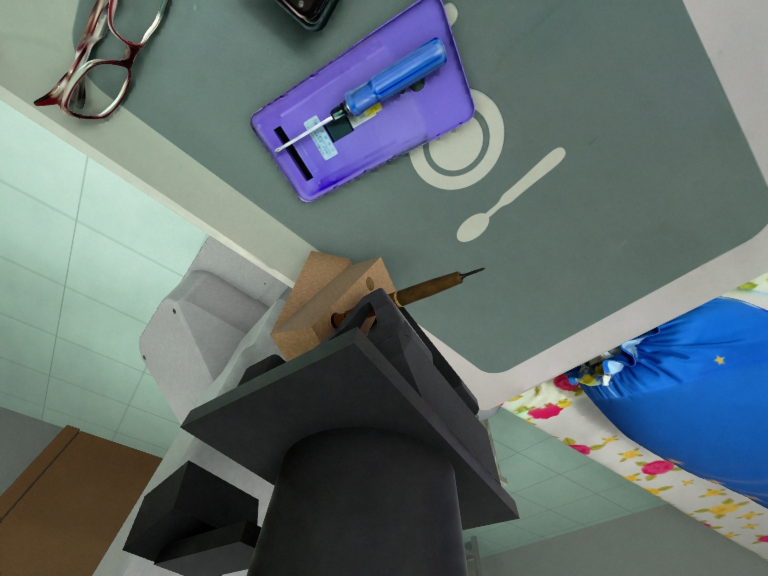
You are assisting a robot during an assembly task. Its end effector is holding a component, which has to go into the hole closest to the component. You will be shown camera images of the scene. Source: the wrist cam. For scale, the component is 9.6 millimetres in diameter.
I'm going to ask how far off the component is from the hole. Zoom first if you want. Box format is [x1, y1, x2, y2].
[280, 280, 380, 380]
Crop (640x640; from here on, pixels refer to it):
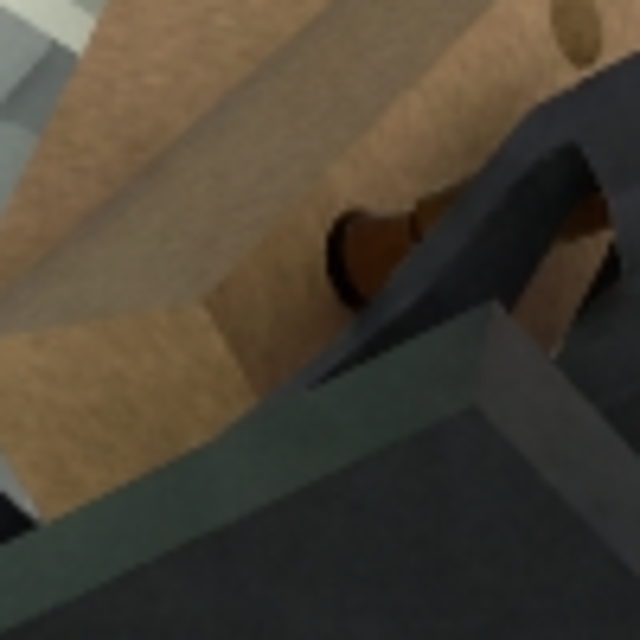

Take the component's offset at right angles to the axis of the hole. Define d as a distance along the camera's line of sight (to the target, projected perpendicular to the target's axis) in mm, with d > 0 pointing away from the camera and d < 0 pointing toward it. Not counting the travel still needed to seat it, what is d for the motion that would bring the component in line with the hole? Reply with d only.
1.6

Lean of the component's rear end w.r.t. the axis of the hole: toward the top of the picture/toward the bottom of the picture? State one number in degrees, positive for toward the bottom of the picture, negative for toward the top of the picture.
-7

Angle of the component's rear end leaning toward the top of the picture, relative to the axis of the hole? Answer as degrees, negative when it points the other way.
7
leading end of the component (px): [373, 261]
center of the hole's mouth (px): [362, 261]
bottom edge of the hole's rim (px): [371, 315]
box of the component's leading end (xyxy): [339, 215, 406, 307]
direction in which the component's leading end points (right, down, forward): [-0.80, 0.31, 0.51]
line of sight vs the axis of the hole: 50°
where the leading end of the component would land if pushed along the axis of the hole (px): [352, 265]
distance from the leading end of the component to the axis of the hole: 1.6 mm
